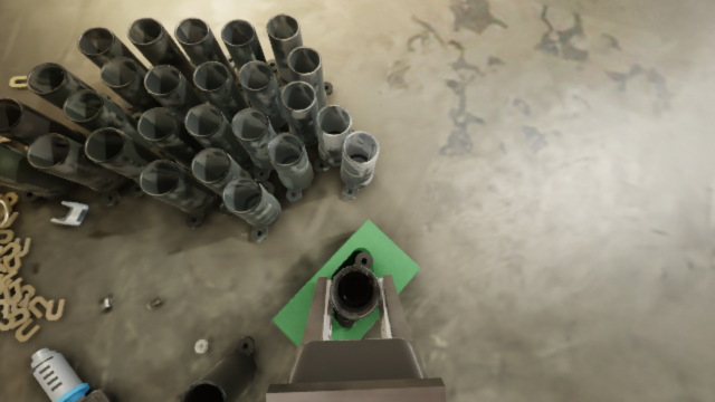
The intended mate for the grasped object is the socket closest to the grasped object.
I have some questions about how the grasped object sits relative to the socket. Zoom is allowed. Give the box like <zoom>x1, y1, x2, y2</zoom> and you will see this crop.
<zoom>260, 210, 420, 370</zoom>
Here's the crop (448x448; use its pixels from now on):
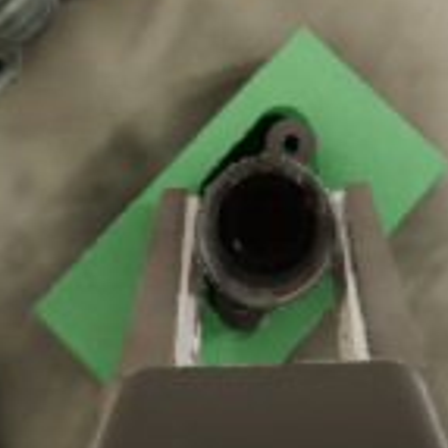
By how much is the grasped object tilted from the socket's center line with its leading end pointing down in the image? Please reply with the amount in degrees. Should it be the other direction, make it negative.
2
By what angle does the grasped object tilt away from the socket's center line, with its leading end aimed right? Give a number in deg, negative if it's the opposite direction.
3
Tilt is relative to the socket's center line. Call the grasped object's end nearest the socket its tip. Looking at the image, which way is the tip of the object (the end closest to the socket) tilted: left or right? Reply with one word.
right
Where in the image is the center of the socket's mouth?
[259, 219]
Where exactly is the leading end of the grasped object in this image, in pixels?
[267, 220]
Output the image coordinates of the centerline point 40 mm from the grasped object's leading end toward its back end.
[266, 228]
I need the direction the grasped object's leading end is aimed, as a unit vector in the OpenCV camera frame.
[0.00, 0.27, 0.96]
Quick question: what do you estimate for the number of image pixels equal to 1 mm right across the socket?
4.9
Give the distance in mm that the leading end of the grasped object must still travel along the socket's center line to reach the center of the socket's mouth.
Unclear when looking along the axis: about 0 to 14 mm. A look from the side would settle it.
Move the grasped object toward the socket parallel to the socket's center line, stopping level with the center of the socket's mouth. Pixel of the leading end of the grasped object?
[266, 219]
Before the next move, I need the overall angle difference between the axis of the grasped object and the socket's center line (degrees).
4°
